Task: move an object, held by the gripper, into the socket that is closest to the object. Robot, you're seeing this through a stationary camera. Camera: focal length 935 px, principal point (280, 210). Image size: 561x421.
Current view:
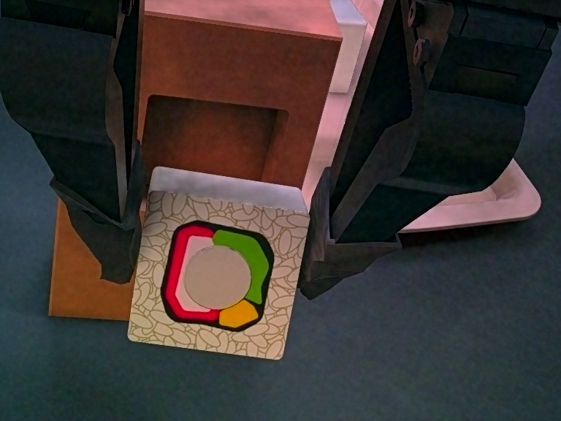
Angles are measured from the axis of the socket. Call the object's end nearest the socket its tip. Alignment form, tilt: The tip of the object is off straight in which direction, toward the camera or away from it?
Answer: The tip is off straight by 20° away from the camera.
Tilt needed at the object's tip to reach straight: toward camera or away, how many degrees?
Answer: Toward, 20°
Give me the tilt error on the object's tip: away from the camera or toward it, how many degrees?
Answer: Away from the camera, 20°
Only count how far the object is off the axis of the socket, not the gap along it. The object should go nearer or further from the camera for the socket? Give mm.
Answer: Nearer, 3.0 mm.
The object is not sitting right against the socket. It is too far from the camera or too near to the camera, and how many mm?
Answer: Too far from the camera, by 3.0 mm.
